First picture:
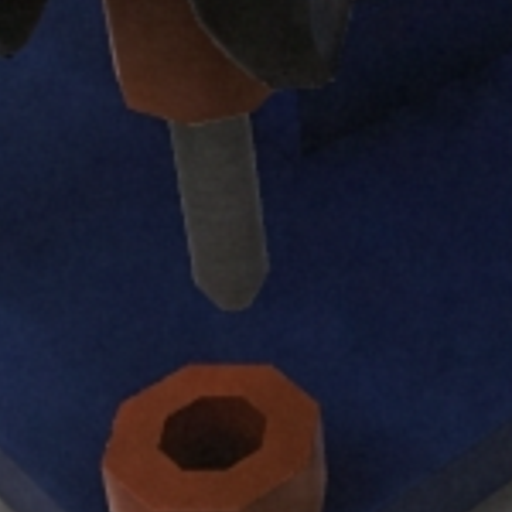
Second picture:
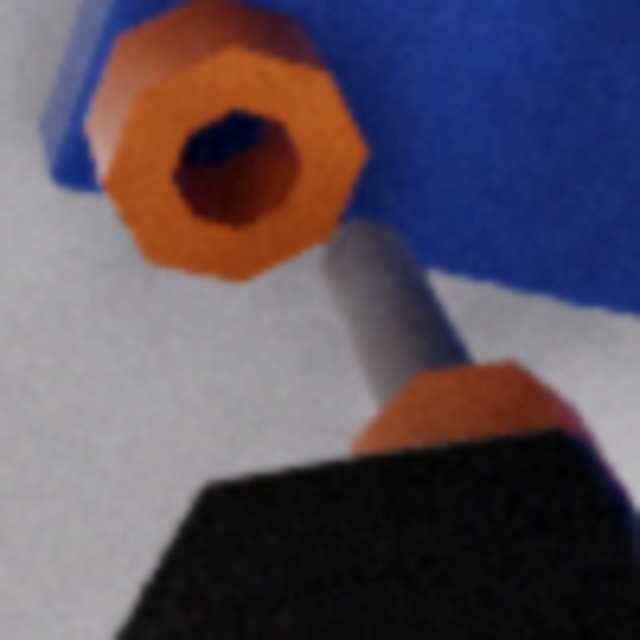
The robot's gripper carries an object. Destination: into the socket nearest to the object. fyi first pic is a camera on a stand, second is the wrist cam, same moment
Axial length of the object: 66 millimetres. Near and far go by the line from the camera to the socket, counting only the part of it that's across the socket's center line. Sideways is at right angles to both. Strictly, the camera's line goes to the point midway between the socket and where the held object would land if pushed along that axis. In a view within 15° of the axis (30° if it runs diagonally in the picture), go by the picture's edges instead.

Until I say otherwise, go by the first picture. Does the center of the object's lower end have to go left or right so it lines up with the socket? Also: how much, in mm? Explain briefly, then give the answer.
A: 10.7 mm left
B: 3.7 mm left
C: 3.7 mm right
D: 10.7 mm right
Leading end at (235, 301), socket at (213, 432)
Gap along the axis ≈ 13.1 mm
Pushed straight in, it lands at (246, 393)
Its miss has a component of 37.9 px right
Scale that way ≈ 10.35 px/mm
Offset = 37.9 / 10.35 = 3.7 mm
Answer: B
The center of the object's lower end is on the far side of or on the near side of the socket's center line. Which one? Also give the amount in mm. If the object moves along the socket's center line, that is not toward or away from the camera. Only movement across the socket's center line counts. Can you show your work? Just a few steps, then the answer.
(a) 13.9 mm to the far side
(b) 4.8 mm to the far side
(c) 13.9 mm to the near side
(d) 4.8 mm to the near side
The first picture: leading end at (235, 301), socket at (213, 432)
The second picture: leading end at (352, 238), socket at (237, 169)
Let g be the gap along the axis, d the offset away from the first picture's camera, and s the offset to the right in the first picture
s ≈ 3.7 mm
In the first picture it looks 12.5 mm out along the axis: 0.69 g + 0.72 d - 0.01 s = 12.5
In the second picture it looks 5.7 mm across the axis (right is positive): 0.95 d + 0.31 s = 5.7
Solving: g = 13.2 mm, d = 4.8 mm
Answer: b
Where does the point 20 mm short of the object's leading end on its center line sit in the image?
(213, 146)
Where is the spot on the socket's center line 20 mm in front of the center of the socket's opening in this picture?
(193, 287)
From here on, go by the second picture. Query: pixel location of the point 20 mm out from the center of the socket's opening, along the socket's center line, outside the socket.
(293, 297)
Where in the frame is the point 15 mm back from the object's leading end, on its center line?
(404, 345)
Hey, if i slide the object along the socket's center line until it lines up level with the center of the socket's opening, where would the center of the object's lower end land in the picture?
(311, 161)
